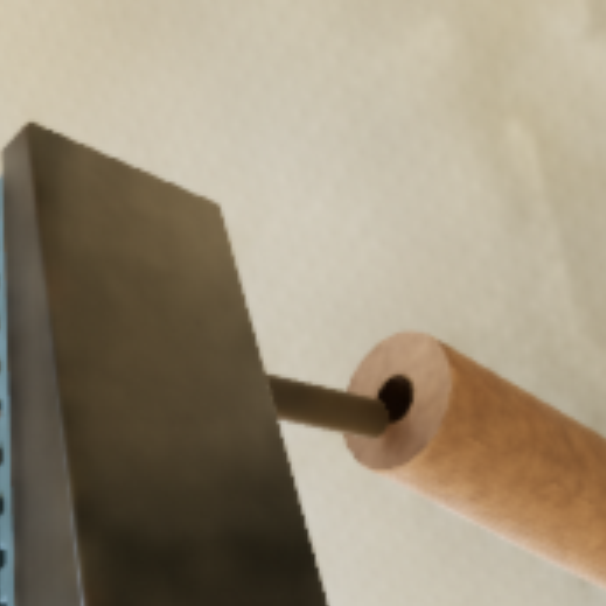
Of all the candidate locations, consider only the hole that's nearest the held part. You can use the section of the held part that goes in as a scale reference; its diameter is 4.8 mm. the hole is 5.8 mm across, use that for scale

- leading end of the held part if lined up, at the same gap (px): (382, 392)
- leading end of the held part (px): (375, 419)
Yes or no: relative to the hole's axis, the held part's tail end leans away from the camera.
no
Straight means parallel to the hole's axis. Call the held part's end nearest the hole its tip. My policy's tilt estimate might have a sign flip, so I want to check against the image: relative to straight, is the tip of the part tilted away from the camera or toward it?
The tip is tilted away from the camera.
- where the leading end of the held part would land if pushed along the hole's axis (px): (387, 425)
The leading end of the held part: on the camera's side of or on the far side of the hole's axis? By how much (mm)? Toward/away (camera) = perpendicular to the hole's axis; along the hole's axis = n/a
camera's side, 1.0 mm
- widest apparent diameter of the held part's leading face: 42 px
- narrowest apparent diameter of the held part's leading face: 30 px
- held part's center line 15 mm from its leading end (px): (284, 399)
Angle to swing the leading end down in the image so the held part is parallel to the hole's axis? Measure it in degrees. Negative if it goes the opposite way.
11
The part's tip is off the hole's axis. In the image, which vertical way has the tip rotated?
Up
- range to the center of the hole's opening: 17.8 cm
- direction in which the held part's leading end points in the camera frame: [0.78, 0.31, 0.54]
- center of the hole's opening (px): (394, 398)
